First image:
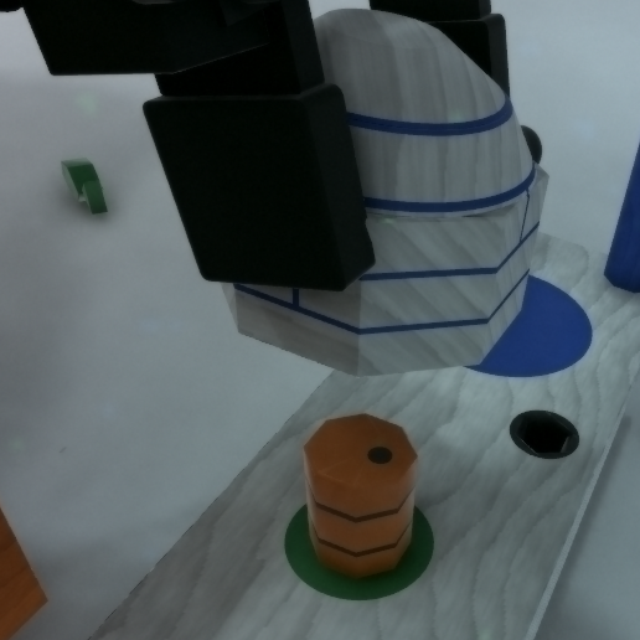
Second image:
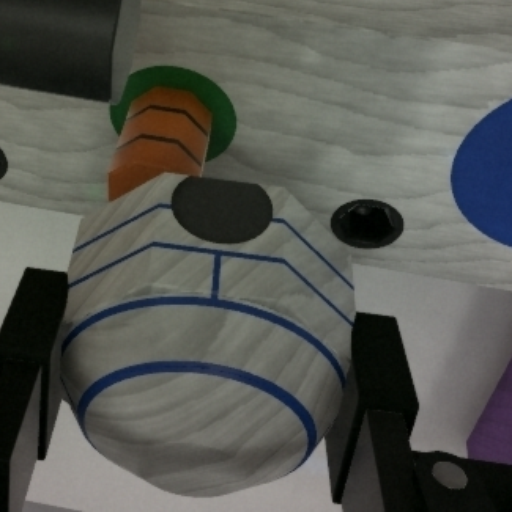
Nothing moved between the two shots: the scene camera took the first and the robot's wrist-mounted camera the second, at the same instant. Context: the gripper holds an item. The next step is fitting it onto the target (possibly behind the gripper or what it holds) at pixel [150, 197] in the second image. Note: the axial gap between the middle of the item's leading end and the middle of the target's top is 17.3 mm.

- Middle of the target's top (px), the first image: [361, 447]
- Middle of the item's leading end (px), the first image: [372, 290]
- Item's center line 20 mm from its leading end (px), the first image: [380, 135]
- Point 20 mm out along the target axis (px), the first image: [361, 328]
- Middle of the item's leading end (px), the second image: [209, 270]
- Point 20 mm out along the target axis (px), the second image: [125, 289]
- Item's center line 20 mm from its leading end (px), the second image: [198, 391]
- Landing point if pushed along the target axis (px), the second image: [223, 189]
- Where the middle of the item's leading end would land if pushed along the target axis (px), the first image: [371, 390]
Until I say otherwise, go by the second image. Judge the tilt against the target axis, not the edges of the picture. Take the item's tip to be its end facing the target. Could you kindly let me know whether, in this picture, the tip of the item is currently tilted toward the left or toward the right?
The tip is tilted toward the left.
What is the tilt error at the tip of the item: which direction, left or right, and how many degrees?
Left, 4°
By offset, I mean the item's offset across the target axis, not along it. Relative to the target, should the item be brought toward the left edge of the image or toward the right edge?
It should be brought toward the left edge.
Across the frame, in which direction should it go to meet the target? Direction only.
left
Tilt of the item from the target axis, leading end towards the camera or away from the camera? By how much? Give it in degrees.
0 degrees
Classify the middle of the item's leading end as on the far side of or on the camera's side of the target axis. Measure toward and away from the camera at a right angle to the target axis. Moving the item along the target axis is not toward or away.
Camera's side
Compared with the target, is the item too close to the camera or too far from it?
Too close
